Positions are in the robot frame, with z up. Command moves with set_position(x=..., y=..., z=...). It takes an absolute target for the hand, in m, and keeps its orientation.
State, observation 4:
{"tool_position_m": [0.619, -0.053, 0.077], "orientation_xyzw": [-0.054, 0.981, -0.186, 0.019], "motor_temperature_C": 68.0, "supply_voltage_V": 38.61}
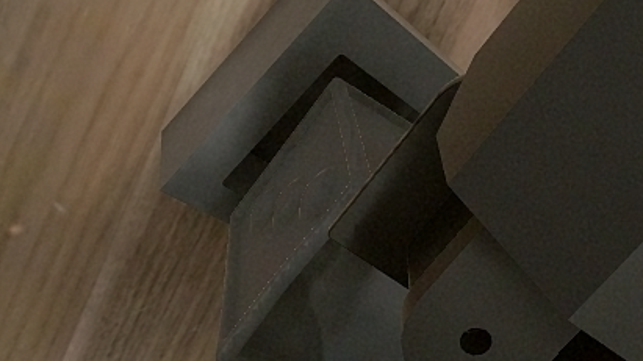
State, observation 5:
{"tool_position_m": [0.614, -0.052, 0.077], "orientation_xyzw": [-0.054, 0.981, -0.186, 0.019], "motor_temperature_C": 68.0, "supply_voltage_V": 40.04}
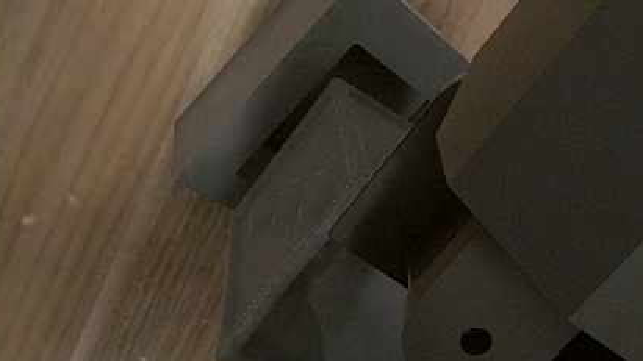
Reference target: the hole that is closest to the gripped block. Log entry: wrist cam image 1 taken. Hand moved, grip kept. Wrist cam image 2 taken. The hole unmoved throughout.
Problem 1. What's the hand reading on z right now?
0.077
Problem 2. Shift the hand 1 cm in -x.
set_position(x=0.604, y=-0.052, z=0.077)
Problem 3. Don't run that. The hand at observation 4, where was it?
[0.619, -0.053, 0.077]
